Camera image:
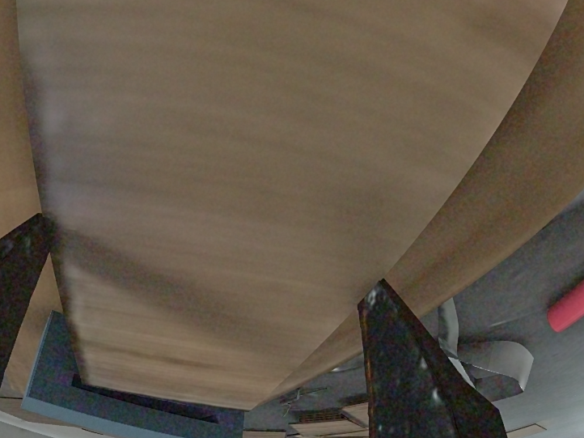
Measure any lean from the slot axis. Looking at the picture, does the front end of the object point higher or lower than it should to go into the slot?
lower
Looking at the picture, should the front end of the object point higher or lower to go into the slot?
higher
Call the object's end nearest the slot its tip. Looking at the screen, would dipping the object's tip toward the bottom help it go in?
No
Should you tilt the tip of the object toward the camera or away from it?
toward
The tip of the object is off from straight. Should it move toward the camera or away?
toward
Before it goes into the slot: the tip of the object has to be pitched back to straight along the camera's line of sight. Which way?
Toward the lens
